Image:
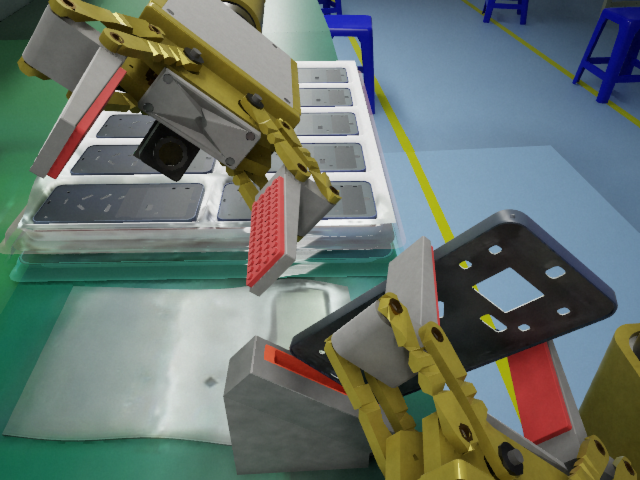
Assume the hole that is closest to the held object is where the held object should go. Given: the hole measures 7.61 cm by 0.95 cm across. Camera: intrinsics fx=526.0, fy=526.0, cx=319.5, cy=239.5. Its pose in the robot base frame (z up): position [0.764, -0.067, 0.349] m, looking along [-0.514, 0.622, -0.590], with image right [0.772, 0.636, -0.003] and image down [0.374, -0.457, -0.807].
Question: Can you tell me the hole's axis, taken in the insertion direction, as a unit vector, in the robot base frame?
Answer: [-0.52, -0.31, -0.79]
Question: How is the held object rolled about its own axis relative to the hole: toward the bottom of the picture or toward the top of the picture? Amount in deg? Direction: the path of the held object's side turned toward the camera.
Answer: 7 degrees up
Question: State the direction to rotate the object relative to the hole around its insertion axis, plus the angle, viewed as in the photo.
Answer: counterclockwise, 7°
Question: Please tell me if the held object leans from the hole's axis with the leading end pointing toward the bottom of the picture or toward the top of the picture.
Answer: up
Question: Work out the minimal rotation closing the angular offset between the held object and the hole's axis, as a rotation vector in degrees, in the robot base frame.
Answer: [-6, -6, 6]
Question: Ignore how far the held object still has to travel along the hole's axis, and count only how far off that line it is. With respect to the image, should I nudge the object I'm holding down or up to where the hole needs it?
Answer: up
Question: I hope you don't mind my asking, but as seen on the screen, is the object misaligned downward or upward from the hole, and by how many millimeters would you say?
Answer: Downward, 1.1 mm
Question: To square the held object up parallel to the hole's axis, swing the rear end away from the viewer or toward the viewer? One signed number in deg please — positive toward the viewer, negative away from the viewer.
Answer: -7
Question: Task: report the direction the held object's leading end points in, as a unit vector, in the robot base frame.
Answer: [-0.62, -0.18, -0.76]
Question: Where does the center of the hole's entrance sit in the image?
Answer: (324, 378)
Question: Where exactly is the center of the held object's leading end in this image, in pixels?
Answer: (332, 374)
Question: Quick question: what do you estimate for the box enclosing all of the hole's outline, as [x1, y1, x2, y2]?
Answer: [273, 349, 370, 404]
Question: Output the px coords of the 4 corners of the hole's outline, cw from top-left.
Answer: (275, 349), (370, 392), (370, 404), (273, 362)
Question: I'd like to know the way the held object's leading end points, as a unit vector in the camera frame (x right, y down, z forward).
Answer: [-0.59, 0.46, 0.66]
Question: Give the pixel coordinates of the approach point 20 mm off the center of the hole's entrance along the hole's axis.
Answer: (344, 363)
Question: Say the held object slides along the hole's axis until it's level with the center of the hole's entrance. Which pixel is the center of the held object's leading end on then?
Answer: (324, 380)
